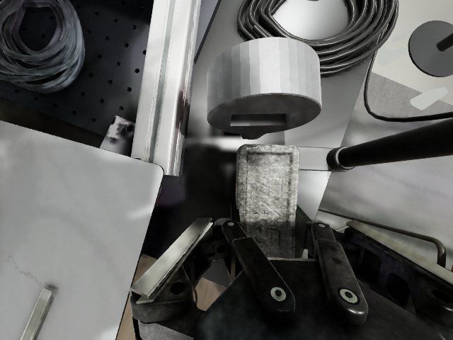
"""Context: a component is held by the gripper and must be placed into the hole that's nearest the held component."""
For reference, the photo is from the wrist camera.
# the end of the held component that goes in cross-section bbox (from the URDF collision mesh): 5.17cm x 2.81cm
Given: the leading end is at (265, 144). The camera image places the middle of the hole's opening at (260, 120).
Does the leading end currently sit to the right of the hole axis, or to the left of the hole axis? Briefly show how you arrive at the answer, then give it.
Leading end at (265, 144), hole at (260, 120)
Gap along the axis ≈ 19.7 mm
Pushed straight in, it lands at (265, 122)
Its miss has a component of 4.3 px to the right
Scale that way ≈ 1.17 px/mm
Offset = 4.3 / 1.17 = 3.7 mm
Answer: Right
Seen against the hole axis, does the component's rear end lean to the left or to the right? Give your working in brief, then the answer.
Leading end at (265, 144)
50 mm back along its center line: (264, 200)
If it were straight, that would be at (267, 201)
The difference has a component of 3.4 px to the left
At about 1.16 px/mm, that's 3.4 / 1.16 = 2.9 mm
Its rear end leans asin(2.9 / 50) = 3° that way, so its leading end points to the right
Answer: Left
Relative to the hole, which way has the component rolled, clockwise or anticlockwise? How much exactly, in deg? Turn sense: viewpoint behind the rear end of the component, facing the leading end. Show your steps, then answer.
Across its leading end, its midline runs from (240, 143) to (291, 144)
Matched to the hole, that would run from (241, 143) to (290, 144)
So it's rolled about 1° anticlockwise
Answer: Anticlockwise, 1°
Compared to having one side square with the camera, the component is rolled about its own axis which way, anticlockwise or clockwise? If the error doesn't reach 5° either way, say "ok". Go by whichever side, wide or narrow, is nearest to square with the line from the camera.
Clockwise
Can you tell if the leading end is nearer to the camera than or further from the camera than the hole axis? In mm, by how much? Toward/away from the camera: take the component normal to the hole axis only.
Can't tell exactly from this view: probably between 4.0 mm further and 15.0 mm further. I'd look again from closer, or from another side.
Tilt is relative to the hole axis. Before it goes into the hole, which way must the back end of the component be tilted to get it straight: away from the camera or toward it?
The back end must be tilted 7° toward the camera.
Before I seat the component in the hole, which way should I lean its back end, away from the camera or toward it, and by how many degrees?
Toward the camera, by 7 degrees.
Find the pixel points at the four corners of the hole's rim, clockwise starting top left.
(230, 114), (298, 113), (285, 125), (230, 126)
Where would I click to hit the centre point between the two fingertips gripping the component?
(262, 210)
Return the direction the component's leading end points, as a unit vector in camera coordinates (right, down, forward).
[0.02, -1.00, -0.07]
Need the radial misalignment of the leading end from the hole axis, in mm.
7.1 mm
